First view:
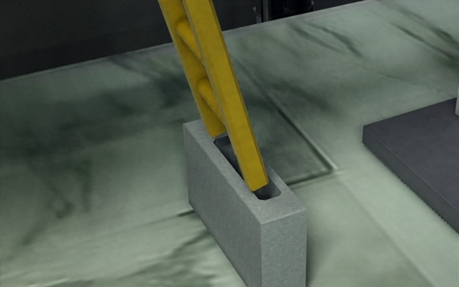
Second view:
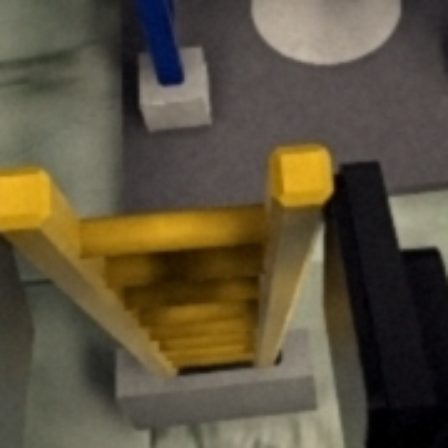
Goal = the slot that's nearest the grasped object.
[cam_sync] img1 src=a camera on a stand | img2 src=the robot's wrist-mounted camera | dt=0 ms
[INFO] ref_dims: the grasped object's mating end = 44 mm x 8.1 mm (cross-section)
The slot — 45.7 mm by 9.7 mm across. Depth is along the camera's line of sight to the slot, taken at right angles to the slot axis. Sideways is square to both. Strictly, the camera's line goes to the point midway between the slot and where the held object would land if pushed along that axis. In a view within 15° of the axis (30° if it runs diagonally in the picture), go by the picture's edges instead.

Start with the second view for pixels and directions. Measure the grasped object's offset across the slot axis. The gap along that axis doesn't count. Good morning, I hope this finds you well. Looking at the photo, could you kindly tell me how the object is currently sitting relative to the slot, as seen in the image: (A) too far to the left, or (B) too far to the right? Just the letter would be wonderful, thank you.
A
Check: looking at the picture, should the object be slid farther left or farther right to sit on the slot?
Farther right
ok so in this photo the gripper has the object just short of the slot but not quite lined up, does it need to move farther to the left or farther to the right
farther to the right
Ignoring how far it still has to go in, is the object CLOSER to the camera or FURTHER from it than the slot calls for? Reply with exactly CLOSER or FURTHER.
CLOSER
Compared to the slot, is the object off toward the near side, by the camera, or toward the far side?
Toward the near side, 2.3 mm.
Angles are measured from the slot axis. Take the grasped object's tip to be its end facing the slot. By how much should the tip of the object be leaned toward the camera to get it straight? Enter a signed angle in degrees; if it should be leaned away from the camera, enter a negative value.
16°
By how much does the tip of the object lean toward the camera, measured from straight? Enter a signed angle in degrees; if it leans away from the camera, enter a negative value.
-16°
